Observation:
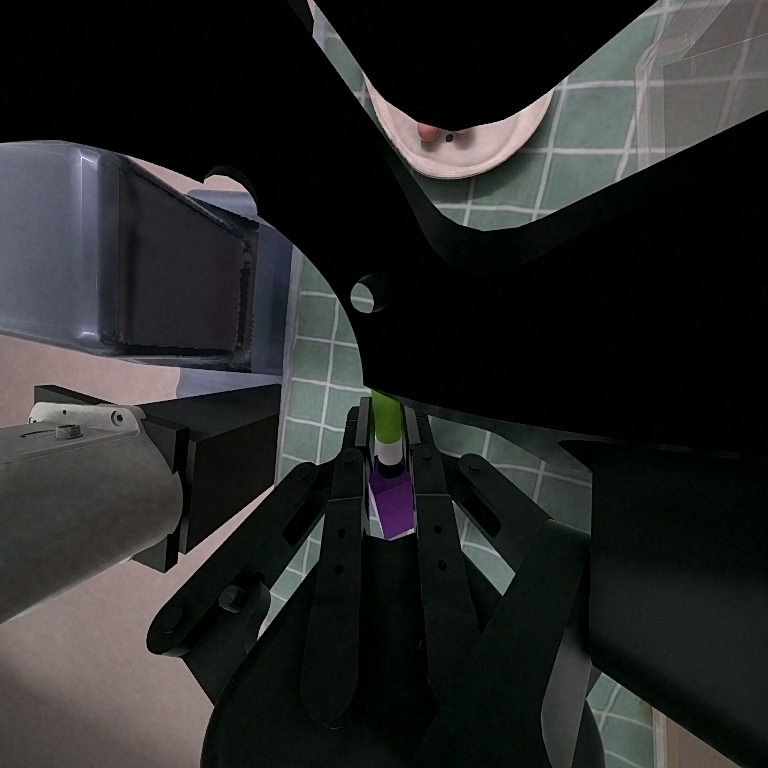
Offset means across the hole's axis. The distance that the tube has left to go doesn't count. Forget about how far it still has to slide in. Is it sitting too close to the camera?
No
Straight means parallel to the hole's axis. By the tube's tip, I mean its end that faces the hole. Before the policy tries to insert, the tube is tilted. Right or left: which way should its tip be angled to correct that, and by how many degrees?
Right, 5 degrees
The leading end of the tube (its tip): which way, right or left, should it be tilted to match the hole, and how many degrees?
Right, 5°
